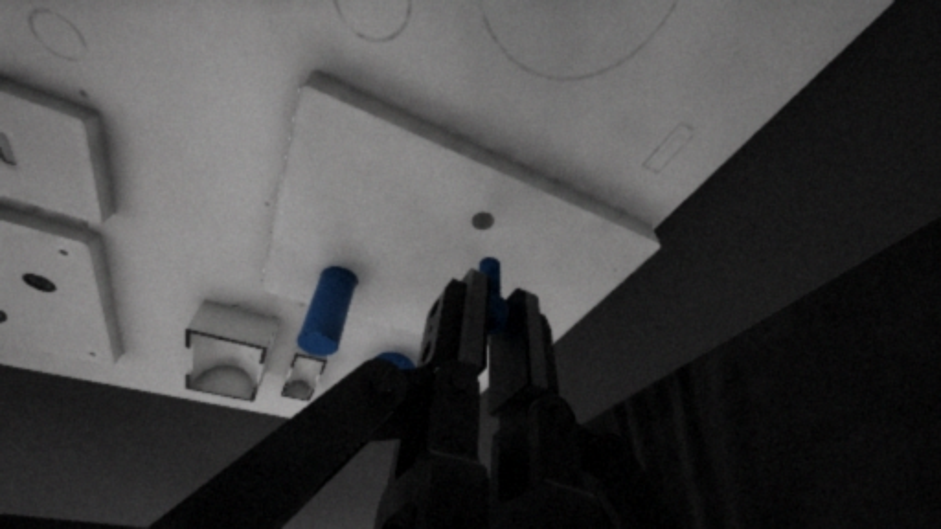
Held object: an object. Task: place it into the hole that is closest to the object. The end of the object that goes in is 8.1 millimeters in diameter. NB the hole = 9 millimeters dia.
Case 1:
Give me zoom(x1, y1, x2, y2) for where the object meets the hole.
zoom(360, 140, 550, 330)
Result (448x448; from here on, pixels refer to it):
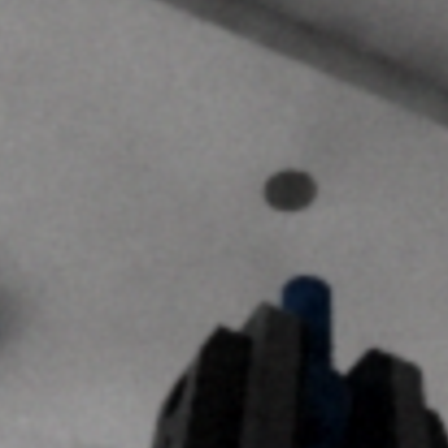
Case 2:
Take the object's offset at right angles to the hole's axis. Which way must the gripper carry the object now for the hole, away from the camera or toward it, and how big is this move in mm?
Toward the camera, 6.4 mm.
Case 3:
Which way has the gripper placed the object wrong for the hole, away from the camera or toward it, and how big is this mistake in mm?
Away from the camera, 6.4 mm.
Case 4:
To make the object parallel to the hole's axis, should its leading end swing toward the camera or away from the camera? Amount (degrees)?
Unclear from this view: probably between 6° toward and 29° away. I'd look again from closer, or from another side.
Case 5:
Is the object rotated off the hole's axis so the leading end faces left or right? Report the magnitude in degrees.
Hard to tell from this view: probably between 13° left and 16° right. I'd look again from closer, or from another side.
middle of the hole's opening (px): (290, 191)
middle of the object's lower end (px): (306, 291)
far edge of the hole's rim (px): (291, 212)
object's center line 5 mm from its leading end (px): (306, 313)
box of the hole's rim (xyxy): [263, 170, 316, 212]
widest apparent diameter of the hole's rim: 53 px
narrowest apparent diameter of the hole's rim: 41 px
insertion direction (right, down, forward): [-0.01, -0.70, 0.72]
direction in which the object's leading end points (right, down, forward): [0.04, -0.70, 0.71]
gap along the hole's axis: 18.1 mm
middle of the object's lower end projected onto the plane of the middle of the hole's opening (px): (302, 219)
